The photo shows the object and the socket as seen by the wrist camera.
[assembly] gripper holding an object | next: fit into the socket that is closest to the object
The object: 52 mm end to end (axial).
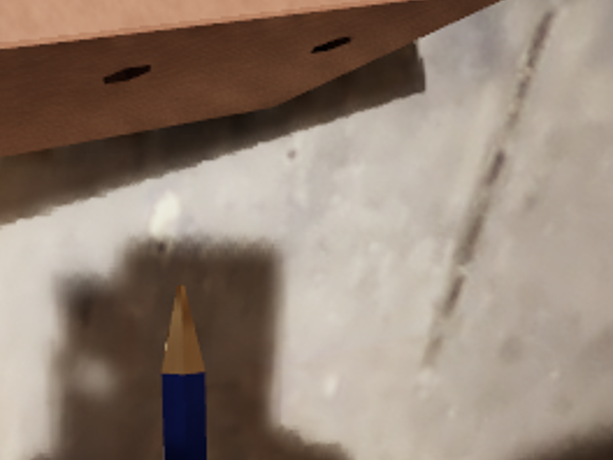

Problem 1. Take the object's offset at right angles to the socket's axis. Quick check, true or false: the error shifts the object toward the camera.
True
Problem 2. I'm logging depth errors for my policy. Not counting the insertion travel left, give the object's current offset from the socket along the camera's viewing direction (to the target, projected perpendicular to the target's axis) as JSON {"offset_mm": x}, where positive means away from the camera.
{"offset_mm": -10}
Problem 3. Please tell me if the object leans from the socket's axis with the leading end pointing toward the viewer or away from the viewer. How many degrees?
1° toward
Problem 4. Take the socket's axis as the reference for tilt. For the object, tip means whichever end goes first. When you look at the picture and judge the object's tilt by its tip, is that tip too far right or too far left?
The tip is too far right.
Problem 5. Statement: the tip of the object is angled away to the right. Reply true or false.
true
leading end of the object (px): (181, 285)
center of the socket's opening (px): (126, 74)
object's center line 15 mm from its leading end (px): (183, 379)
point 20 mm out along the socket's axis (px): (157, 197)
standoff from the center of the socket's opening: 35 mm
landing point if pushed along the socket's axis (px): (124, 60)
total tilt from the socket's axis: 13°
